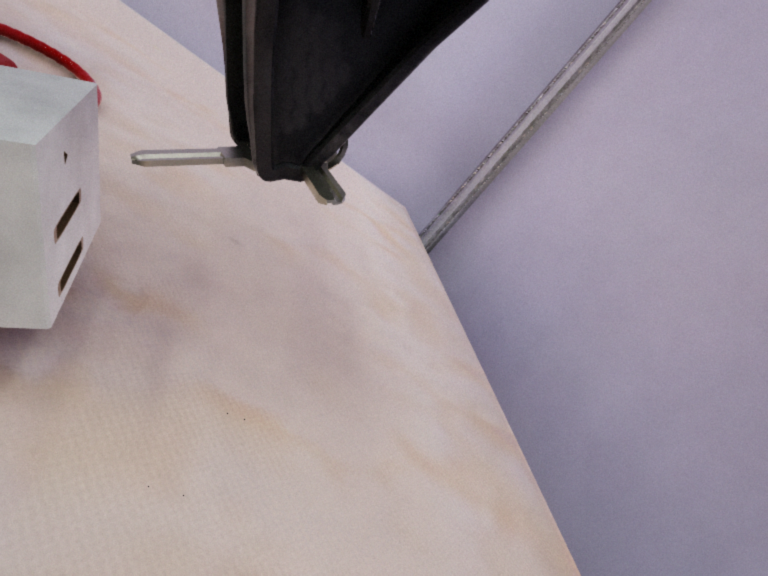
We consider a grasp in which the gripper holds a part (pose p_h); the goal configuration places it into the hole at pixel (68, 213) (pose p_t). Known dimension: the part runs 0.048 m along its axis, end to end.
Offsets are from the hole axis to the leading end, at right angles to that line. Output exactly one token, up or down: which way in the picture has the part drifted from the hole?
up
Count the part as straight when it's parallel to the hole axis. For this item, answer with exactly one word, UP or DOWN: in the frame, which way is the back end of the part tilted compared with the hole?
UP
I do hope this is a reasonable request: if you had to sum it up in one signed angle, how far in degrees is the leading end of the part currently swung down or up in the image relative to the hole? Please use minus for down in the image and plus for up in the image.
-11°
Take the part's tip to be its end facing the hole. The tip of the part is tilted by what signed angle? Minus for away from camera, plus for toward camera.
+8°
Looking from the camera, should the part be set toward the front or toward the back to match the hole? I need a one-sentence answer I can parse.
It should be set toward the front.
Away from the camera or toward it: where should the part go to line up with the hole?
Toward it
